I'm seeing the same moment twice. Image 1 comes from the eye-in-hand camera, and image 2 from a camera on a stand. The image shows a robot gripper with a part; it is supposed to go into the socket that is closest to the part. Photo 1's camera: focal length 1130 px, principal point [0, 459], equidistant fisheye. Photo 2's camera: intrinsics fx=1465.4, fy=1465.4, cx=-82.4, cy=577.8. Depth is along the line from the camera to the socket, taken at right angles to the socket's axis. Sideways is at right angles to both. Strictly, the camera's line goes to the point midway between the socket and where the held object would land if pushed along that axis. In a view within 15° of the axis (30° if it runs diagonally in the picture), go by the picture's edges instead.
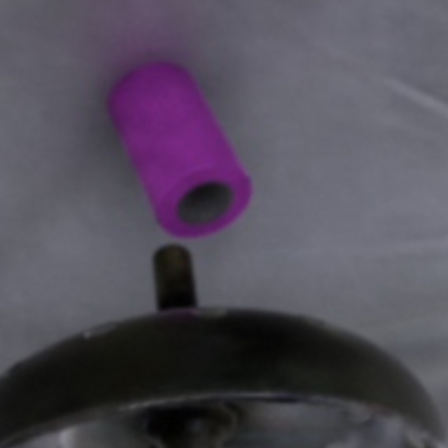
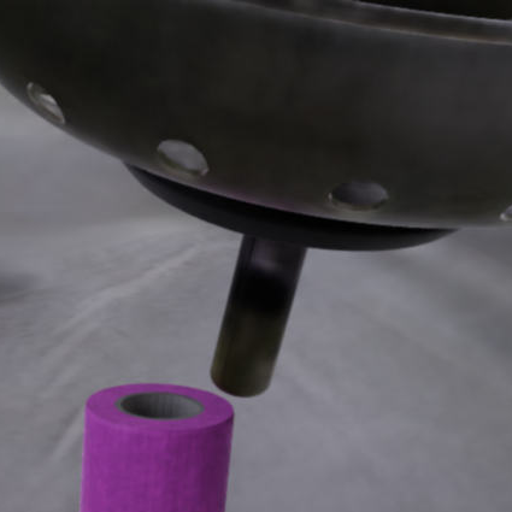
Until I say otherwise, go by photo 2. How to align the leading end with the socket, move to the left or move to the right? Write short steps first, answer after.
Leading end at [237, 386], socket at [159, 405]
Gap along the axis ≈ 4.1 mm
Pushed straight in, it lands at [234, 421]
Its miss has a component of 76.2 px to the right
Scale that way ≈ 8.94 px/mm
Offset = 76.2 / 8.94 = 8.5 mm
Answer: Left
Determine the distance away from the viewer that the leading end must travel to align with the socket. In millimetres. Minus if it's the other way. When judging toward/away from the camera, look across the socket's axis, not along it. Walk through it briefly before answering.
Photo 2: leading end at [237, 386], socket at [159, 405]
Photo 1: leading end at [171, 253], socket at [204, 202]
Let g be the gap along the axis, d the offset away from photo 2's camera, and s the offset to the right in photo 2
s ≈ 8.5 mm
In photo 2 it looks 2.6 mm out along the axis: 0.95 g + 0.31 d - 0.01 s = 2.6
In photo 1 it looks -8.8 mm across the axis (right is positive): 0.69 d - 0.72 s = -8.8
Solving: g = 4.1 mm, d = -3.9 mm
Answer: 3.9
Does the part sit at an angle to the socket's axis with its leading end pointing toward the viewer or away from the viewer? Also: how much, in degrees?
12° away
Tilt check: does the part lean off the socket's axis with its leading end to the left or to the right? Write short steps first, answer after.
Leading end at [237, 386]
30 mm back along its center line: [305, 123]
If it were straight, that would be at [265, 104]
The difference has a component of 39.8 px to the right
At about 10.24 px/mm, that's 39.8 / 10.24 = 3.9 mm
Its rear end leans asin(3.9 / 30) = 7° that way, so its leading end points to the left
Answer: Left
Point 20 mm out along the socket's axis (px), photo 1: [248, 293]
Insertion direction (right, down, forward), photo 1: [-0.24, -0.83, 0.50]
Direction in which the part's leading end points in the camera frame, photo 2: [-0.09, 0.78, 0.62]
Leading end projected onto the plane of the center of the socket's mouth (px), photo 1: [163, 235]
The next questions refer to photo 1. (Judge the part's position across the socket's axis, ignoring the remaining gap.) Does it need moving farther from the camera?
No.
